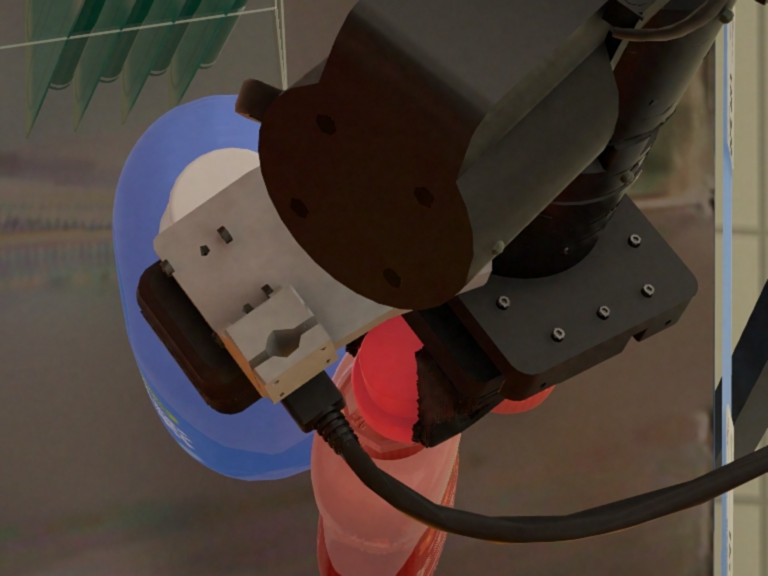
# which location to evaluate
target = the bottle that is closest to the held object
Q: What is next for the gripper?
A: Swing the held object's tail end 5 deg right and 2 deg toward the camera, pivoting on its bottom. Move the held object 7.4 mm left and 2.9 mm toward the camera. Then slide it straight on.
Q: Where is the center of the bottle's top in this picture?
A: (388, 398)
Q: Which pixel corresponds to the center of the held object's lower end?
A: (413, 386)
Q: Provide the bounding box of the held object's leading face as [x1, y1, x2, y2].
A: [354, 330, 473, 442]
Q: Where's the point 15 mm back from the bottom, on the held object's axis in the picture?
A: (409, 369)
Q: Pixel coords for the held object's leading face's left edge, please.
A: (353, 386)
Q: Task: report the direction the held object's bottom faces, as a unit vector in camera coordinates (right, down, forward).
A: [0.09, 0.38, 0.92]
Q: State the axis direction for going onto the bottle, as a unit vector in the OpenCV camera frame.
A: [0.00, 0.34, 0.94]
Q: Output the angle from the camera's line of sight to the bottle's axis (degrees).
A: 17
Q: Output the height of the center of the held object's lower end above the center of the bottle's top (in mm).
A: 3.7
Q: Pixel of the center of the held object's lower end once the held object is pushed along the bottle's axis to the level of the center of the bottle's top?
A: (413, 389)
